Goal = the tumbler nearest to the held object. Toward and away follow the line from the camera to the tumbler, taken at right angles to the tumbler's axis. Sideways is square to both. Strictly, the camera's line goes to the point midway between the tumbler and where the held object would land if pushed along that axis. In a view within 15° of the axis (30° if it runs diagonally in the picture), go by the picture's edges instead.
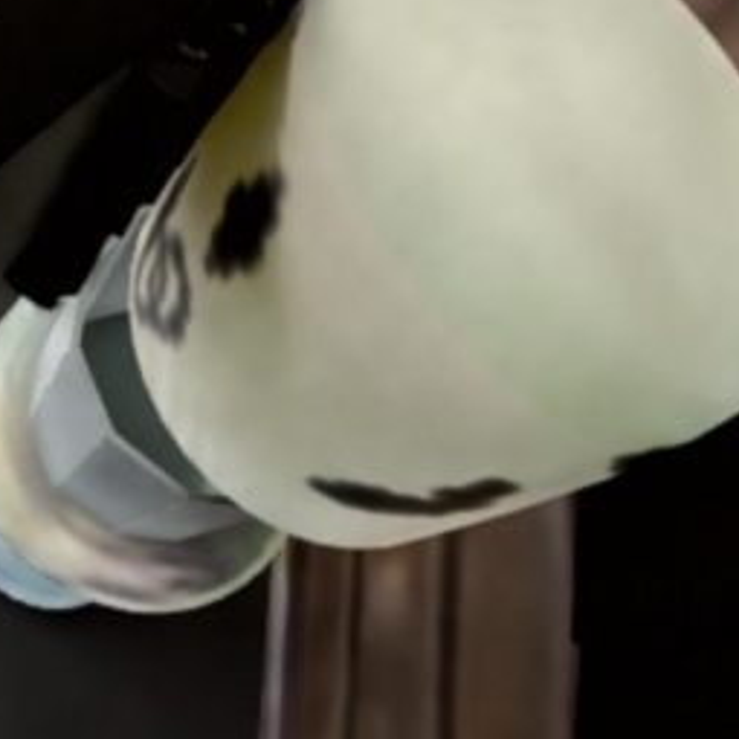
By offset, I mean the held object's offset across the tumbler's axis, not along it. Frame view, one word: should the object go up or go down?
up

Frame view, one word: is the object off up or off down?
down

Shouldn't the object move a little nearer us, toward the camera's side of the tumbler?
Yes
